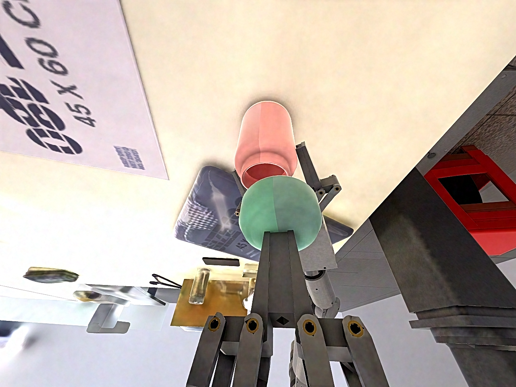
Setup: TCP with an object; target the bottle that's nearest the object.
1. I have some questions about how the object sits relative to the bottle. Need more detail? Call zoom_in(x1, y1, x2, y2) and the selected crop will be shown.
zoom_in(230, 140, 350, 260)
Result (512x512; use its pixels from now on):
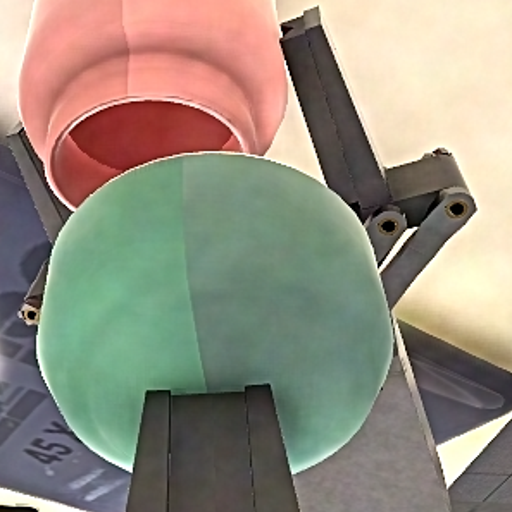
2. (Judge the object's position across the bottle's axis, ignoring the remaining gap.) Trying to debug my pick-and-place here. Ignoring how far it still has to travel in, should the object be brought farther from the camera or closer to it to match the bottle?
Farther
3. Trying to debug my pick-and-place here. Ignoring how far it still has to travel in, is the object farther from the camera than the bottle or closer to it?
Closer
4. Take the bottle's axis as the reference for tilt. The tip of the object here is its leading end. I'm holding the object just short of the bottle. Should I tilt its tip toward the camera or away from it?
Toward the camera.
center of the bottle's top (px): [149, 169]
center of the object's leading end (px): [207, 280]
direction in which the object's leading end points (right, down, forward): [0.08, -0.57, 0.82]
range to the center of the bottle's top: 19.8 cm
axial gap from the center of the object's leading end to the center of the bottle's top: 38 mm
